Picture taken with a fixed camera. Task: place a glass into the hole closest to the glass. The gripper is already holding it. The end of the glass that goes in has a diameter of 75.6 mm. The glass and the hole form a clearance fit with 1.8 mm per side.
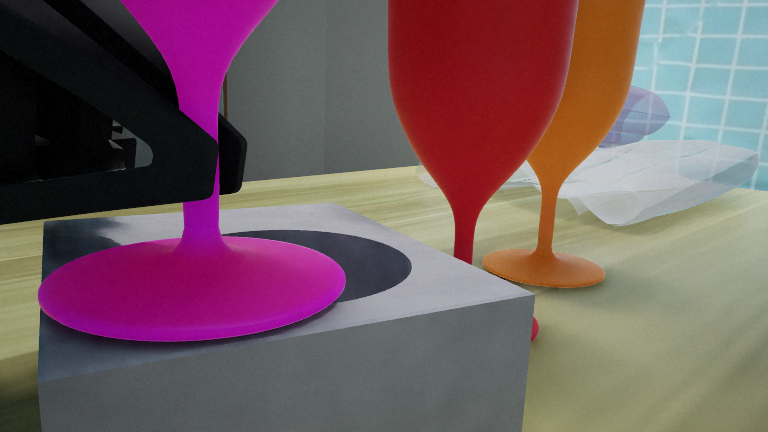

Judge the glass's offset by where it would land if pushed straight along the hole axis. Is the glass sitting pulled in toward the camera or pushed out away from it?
Pulled in toward the camera, 21.9 mm.
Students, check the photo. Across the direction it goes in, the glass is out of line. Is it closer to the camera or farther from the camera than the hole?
Closer
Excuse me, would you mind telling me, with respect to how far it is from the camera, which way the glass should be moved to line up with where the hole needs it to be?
Farther from the camera
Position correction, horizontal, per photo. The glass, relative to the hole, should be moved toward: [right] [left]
Right
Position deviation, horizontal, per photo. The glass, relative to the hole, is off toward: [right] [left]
Left
